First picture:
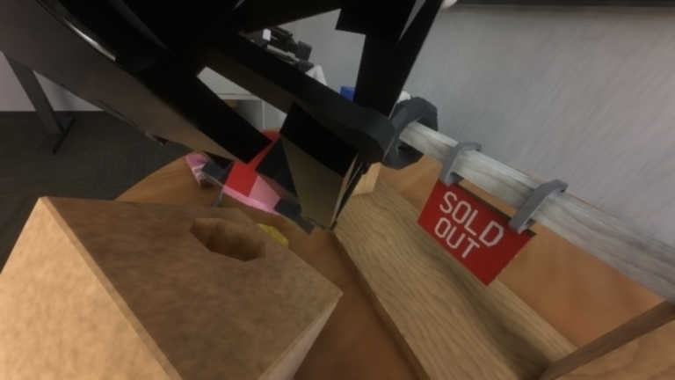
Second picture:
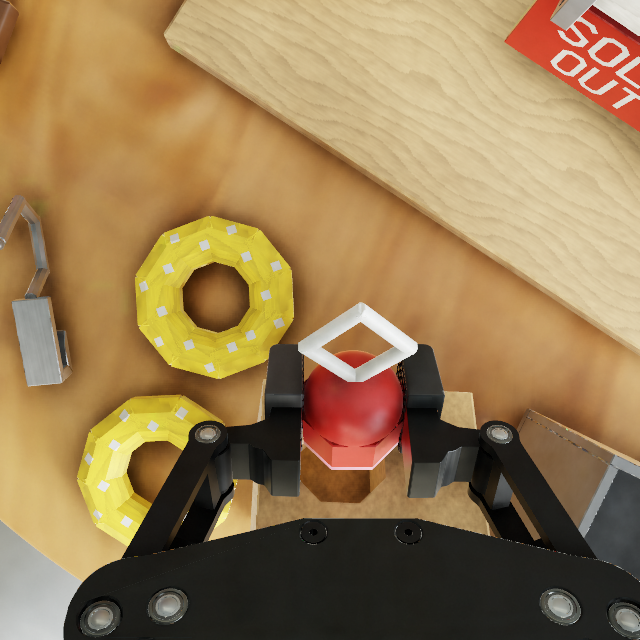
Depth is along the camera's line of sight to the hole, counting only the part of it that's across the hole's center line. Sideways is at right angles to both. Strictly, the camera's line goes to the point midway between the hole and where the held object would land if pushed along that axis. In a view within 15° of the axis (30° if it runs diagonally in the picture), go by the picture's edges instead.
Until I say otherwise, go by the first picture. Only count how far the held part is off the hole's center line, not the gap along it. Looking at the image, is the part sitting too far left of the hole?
No
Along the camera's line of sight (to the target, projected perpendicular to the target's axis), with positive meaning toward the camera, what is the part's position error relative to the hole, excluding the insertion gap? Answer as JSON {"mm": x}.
{"mm": -2}
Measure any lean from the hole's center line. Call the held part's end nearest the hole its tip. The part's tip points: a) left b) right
b
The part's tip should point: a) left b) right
a
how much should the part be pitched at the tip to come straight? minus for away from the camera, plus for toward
-6°
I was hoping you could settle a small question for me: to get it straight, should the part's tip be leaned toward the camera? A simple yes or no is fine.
No
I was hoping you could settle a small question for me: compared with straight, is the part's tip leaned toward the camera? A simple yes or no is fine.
Yes
